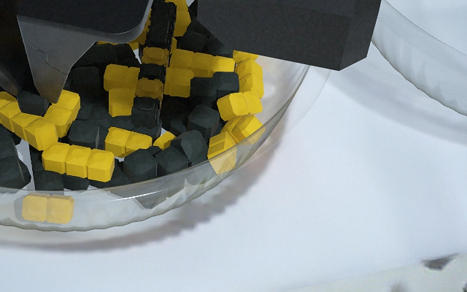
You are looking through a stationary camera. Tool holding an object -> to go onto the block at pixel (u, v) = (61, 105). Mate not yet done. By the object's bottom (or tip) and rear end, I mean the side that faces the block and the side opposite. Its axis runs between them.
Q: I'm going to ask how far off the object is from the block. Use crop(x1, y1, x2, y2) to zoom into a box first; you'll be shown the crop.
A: crop(0, 10, 140, 150)
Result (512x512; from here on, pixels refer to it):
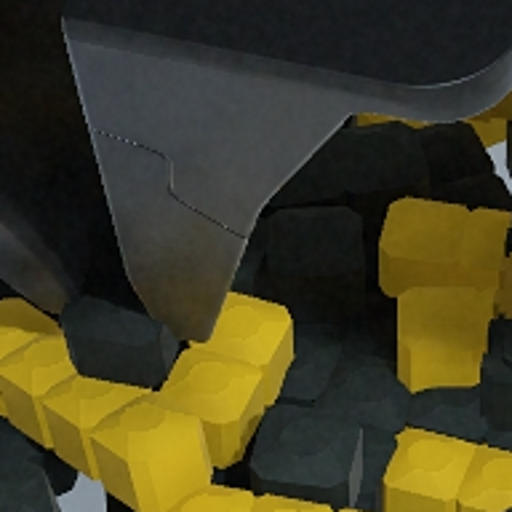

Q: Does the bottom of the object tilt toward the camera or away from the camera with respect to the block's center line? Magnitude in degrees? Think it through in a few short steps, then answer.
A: Bottom at (153, 270)
10 mm back along its center line: (139, 201)
If it were straight, that would be at (146, 186)
The difference has a component of 13.7 px toward the camera
At about 8.68 px/mm, that's 13.7 / 8.68 = 1.6 mm
Its rear end leans asin(1.6 / 10) = 9° that way, so its bottom points away from the camera
So: 9° away

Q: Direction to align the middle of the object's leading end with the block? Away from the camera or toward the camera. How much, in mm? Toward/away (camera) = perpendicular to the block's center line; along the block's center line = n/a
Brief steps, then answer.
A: Bottom at (153, 270), block at (224, 349)
Gap along the axis ≈ 7.9 mm
Pushed straight on, it lands at (158, 333)
Its miss has a component of 19.6 px away from the camera
Scale that way ≈ 8.6 px/mm
Offset = 19.6 / 8.6 = 2.3 mm
So: 2.3 mm toward

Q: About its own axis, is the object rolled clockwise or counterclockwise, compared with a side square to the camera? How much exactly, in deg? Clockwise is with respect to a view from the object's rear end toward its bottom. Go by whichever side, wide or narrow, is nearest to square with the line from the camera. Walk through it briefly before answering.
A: Across its bottom, its midline runs from (105, 261) to (202, 279)
Square to the camera, that would run from (103, 279) to (203, 261)
So it's rolled about 25° clockwise
So: 25° clockwise

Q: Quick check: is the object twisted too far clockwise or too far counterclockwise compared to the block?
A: counterclockwise

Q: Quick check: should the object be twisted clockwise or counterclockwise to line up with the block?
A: clockwise

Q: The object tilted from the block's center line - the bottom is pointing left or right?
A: right

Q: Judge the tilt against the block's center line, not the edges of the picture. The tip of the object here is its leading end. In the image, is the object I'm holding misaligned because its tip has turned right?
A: Yes
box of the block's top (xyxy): [158, 286, 289, 414]
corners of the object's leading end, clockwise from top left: (143, 152), (238, 170), (164, 392), (65, 374)
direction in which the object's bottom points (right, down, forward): [-0.05, 0.51, 0.86]
